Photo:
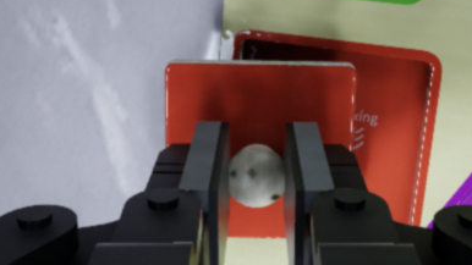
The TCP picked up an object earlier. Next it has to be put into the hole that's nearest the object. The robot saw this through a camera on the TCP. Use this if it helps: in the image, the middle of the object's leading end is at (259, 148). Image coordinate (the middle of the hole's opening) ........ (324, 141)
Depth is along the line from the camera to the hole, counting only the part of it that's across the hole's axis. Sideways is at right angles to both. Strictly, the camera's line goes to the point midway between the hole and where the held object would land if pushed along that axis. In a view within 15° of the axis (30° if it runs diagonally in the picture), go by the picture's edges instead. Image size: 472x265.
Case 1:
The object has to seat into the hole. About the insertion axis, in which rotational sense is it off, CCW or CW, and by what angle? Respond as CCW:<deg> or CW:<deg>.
CCW:4

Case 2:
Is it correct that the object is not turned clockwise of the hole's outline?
Yes

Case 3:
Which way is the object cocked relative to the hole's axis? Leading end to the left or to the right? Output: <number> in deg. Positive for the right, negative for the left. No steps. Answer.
-11

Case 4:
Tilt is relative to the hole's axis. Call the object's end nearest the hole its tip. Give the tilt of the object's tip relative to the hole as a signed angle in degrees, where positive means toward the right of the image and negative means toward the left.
-11°

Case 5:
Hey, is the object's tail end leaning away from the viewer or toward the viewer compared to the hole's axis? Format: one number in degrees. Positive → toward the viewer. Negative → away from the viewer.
-1

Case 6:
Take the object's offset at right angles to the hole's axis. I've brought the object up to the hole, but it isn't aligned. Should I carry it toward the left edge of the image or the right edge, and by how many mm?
The right edge, 13 mm

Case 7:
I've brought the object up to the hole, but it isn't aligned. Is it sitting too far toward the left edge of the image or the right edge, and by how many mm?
The left edge, 13 mm
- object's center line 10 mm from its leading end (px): (258, 166)
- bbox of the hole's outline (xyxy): [223, 37, 433, 245]
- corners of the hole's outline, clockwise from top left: (240, 37), (433, 61), (407, 245), (223, 215)
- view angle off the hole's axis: 18°
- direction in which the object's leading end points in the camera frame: [0.00, -0.25, 0.97]
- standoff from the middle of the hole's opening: 8 mm
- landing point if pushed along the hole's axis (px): (265, 138)
